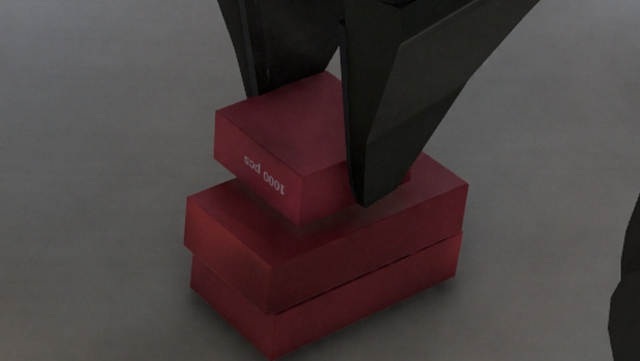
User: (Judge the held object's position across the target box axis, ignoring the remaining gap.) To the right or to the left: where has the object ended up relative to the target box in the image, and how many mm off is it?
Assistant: To the left, 6 mm
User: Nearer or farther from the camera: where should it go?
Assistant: nearer
